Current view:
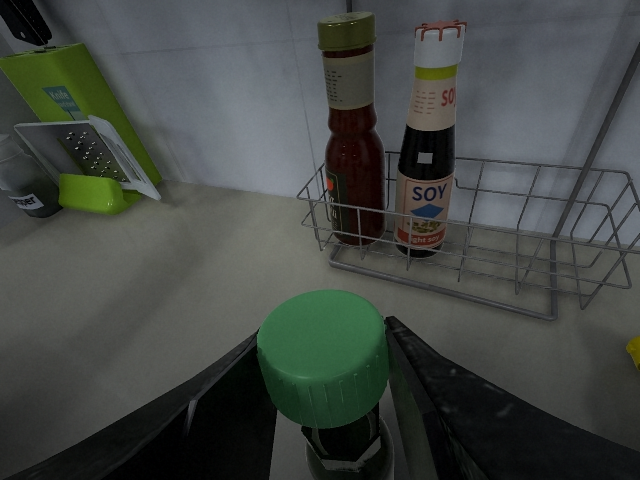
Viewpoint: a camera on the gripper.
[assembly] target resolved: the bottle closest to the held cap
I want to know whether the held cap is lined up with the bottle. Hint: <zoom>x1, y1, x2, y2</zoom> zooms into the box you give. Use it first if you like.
<zoom>190, 220, 450, 480</zoom>
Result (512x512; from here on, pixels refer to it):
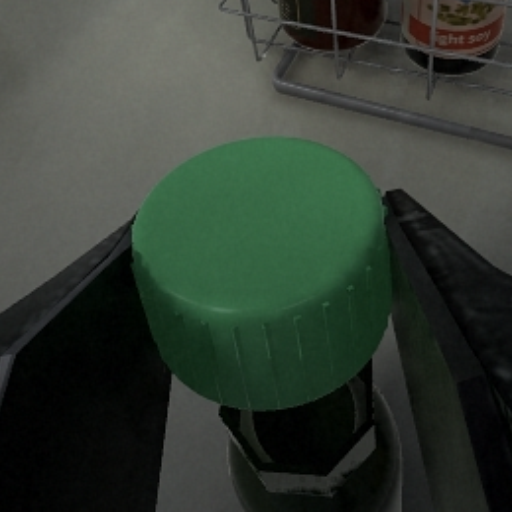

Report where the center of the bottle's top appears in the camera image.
(296, 384)

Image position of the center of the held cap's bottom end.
(270, 296)

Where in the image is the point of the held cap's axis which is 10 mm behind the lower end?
(261, 248)

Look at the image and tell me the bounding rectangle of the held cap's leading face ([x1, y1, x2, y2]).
[152, 212, 391, 413]

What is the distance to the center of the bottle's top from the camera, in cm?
13.8 cm

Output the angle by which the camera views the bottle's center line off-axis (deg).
19

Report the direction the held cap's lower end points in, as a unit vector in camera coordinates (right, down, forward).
[0.13, 0.89, 0.44]

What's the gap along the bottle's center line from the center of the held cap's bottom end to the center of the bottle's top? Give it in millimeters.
37 mm

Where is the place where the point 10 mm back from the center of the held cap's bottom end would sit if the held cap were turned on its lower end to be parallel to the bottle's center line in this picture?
(261, 264)

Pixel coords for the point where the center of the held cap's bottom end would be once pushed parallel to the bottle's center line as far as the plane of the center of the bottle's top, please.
(294, 383)

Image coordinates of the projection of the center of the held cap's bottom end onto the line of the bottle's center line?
(273, 296)

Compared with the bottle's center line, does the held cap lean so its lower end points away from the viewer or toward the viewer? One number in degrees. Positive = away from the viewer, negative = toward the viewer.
-15
